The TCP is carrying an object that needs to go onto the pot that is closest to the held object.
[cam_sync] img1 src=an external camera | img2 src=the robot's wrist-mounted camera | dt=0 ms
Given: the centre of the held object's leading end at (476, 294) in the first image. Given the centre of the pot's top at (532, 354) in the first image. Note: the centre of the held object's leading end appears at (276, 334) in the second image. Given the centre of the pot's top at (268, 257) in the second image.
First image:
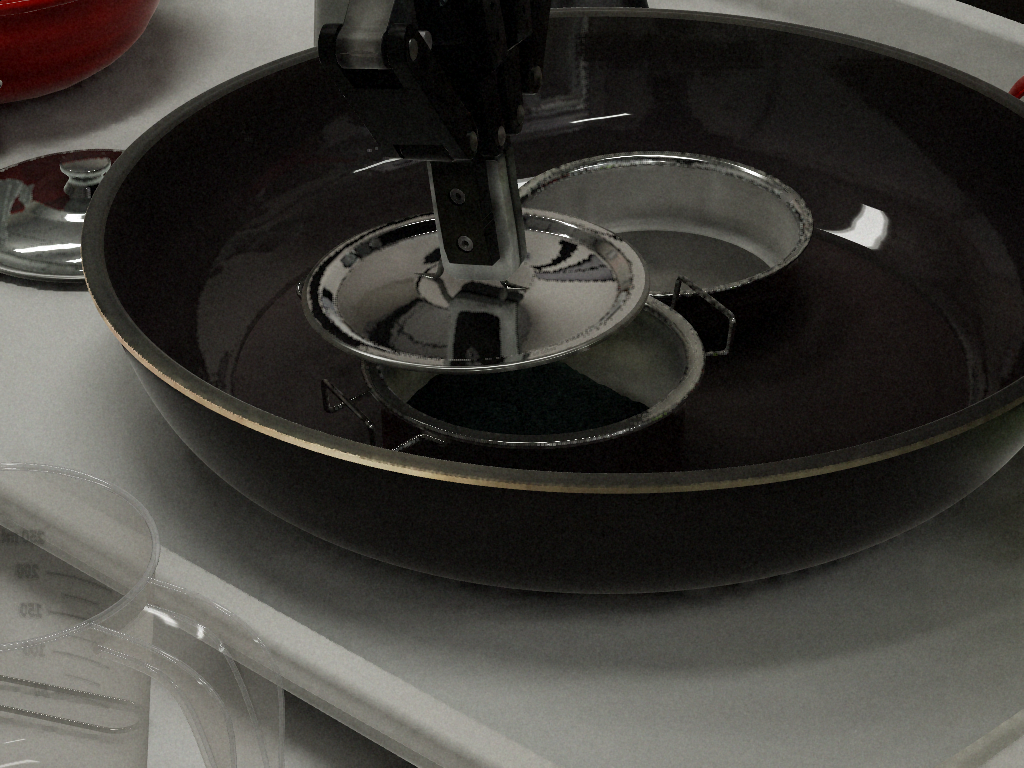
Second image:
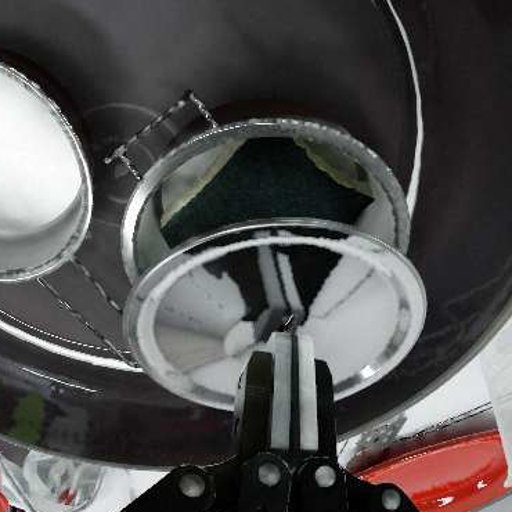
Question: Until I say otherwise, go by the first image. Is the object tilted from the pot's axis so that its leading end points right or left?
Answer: right

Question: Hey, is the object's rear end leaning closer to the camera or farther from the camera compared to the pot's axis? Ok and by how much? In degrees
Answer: 1° farther

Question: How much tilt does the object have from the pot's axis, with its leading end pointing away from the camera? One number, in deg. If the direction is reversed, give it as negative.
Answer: -1

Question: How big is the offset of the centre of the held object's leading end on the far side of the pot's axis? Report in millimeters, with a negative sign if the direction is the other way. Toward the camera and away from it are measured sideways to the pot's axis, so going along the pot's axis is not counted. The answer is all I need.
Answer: -0.3
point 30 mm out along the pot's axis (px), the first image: (532, 262)
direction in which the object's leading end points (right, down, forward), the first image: [0.05, 0.87, 0.49]
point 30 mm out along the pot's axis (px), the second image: (275, 325)
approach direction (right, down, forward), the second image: [-0.01, -0.61, 0.80]
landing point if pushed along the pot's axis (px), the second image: (272, 291)
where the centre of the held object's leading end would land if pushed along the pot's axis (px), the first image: (477, 355)

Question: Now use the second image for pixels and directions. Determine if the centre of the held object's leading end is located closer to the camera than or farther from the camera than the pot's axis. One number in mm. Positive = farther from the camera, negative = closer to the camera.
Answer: 16.0

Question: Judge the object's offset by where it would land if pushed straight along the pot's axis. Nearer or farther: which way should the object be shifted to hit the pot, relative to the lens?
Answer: Nearer

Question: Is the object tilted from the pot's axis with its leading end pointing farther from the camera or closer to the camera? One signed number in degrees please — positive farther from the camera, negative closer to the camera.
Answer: -2
